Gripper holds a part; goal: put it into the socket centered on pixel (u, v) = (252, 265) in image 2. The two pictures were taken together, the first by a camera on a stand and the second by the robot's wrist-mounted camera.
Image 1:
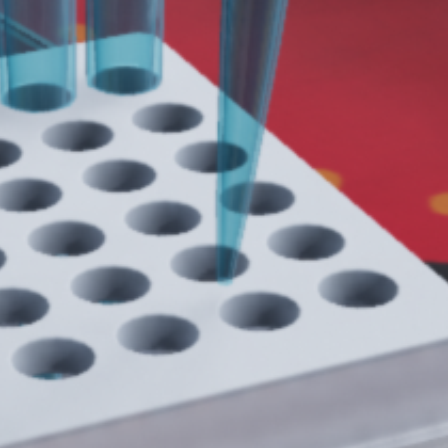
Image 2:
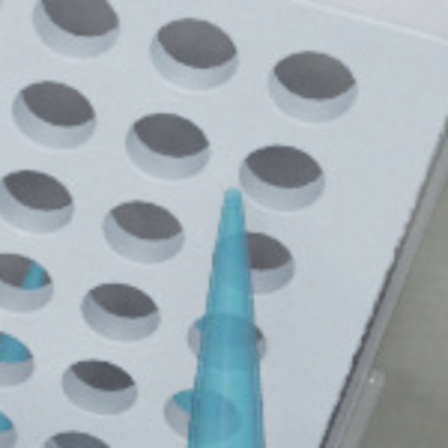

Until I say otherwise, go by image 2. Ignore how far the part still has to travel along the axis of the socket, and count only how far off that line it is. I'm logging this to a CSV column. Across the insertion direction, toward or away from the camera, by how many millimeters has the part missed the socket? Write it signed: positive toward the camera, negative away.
9.2

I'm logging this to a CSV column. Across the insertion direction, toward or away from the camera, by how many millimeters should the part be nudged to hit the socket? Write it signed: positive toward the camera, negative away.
-9.2

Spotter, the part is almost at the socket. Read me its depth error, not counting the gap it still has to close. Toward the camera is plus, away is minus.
+9.2 mm

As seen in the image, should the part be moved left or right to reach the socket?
Right

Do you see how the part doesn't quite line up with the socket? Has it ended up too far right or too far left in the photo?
It's ended up too far left.

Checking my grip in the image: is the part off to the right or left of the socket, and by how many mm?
Left, 3.0 mm

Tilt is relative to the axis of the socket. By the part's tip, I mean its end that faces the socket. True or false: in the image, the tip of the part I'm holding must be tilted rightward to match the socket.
True

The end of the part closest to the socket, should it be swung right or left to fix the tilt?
It should be swung right.

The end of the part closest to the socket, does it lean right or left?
It leans left.
